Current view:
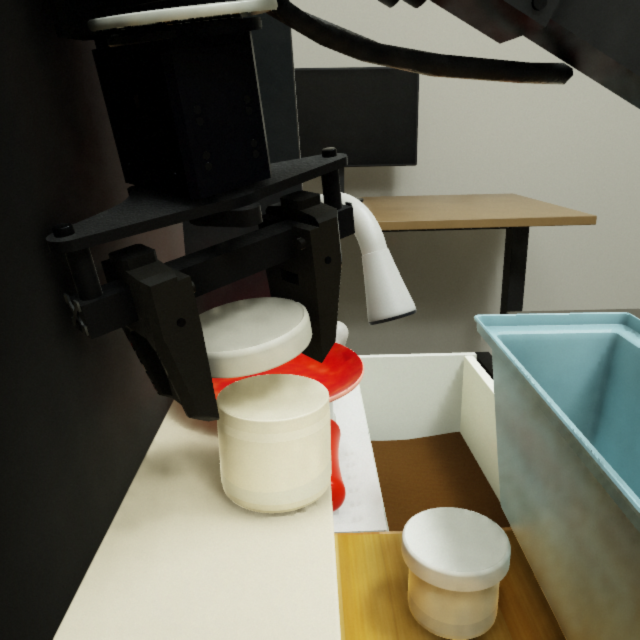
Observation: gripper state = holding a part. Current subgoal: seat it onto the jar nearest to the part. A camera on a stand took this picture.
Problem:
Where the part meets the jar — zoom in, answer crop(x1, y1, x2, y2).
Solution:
crop(60, 210, 360, 510)
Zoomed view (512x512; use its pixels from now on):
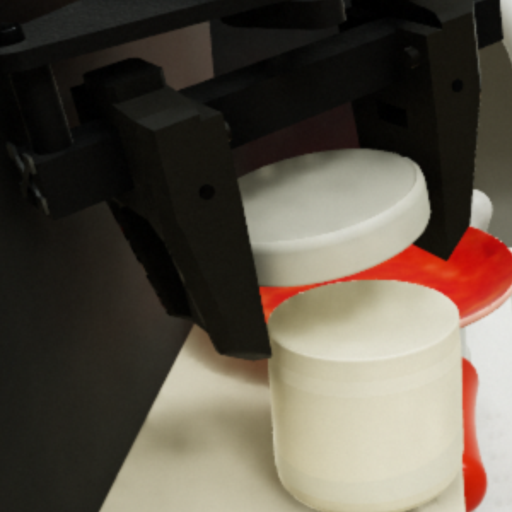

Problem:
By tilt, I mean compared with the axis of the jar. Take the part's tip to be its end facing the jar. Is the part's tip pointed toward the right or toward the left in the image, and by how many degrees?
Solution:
Toward the right, 9°

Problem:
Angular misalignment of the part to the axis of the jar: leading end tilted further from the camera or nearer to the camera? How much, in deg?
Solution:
further, 6°

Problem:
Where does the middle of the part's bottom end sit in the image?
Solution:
[320, 230]

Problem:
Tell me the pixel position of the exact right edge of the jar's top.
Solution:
[459, 309]

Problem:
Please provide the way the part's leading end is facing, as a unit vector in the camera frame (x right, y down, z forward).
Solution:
[0.16, 0.90, 0.40]

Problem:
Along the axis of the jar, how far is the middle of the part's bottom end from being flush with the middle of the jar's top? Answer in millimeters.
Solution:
18.1 mm

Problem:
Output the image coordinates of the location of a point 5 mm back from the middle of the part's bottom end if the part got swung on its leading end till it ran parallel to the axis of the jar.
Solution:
[318, 207]

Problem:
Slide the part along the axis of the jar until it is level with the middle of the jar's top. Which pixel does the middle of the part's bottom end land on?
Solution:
[324, 313]
